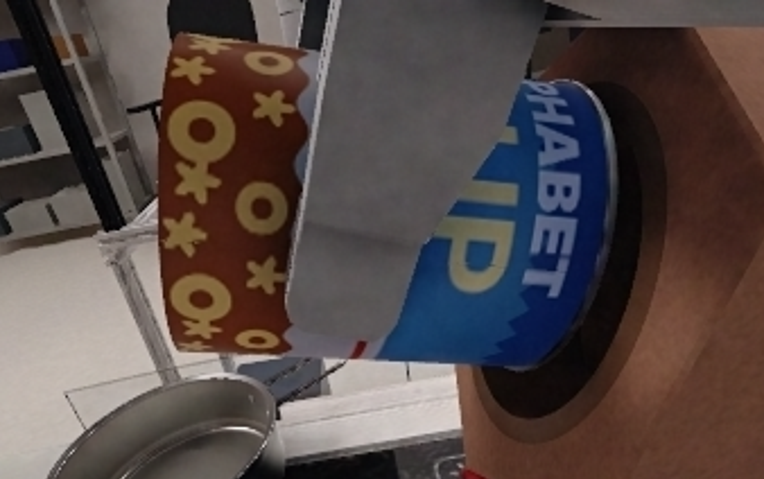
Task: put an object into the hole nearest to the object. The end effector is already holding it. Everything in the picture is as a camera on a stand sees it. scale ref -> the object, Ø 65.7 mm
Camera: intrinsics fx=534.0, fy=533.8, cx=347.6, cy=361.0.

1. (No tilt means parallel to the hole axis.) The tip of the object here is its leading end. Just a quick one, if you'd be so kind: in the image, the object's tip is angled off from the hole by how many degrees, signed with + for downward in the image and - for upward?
-3.9°
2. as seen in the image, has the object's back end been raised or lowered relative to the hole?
it's been lowered.
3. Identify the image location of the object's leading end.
(529, 234)
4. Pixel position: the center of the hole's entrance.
(536, 271)
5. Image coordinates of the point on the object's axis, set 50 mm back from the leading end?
(322, 216)
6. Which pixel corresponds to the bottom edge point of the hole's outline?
(503, 409)
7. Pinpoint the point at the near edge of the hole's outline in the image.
(630, 292)
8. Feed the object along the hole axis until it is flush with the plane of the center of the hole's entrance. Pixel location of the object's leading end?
(540, 236)
